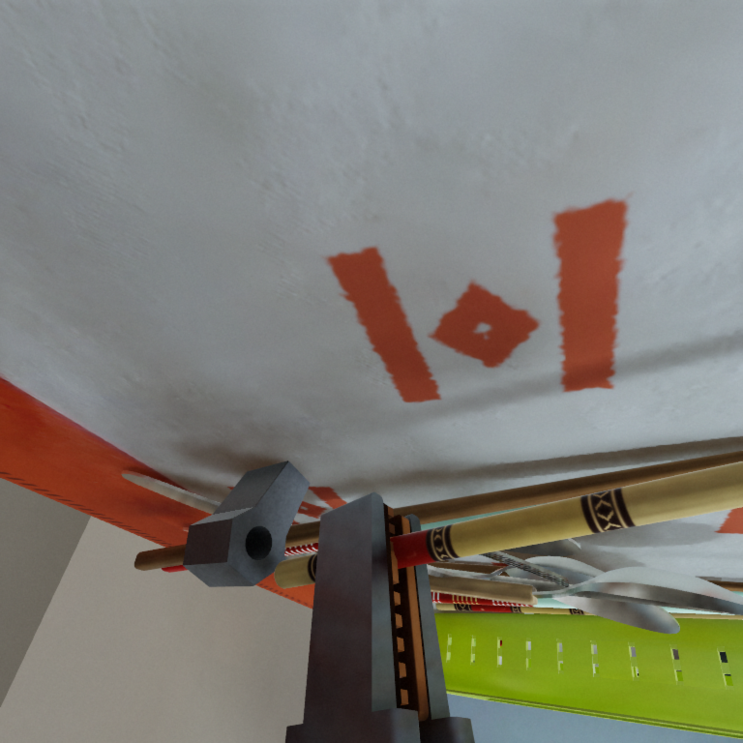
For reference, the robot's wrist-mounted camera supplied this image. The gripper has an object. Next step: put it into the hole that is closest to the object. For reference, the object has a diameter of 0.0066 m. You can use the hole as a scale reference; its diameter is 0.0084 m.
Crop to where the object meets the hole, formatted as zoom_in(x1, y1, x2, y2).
zoom_in(210, 470, 390, 650)
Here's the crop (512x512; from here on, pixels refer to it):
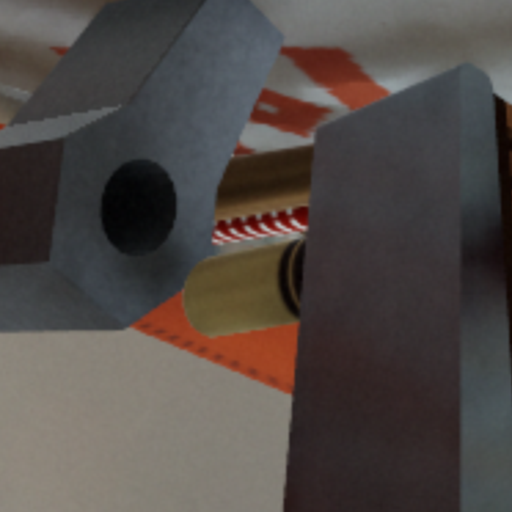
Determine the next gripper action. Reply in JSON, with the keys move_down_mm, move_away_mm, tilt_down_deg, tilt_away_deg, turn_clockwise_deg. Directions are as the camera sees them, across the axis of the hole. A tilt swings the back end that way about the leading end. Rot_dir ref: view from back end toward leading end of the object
{"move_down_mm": -8.1, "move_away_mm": -4.1, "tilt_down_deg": 6, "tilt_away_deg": -3, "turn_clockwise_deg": 0}
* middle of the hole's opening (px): (139, 206)
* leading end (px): (206, 298)
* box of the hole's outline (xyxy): [100, 158, 176, 256]
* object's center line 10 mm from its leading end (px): (284, 282)
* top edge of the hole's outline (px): (140, 158)
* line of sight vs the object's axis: 42.0°
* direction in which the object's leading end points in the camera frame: [-0.78, 0.36, 0.52]
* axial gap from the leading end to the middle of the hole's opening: 4.5 mm
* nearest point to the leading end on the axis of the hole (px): (170, 203)
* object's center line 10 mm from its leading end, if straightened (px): (280, 295)
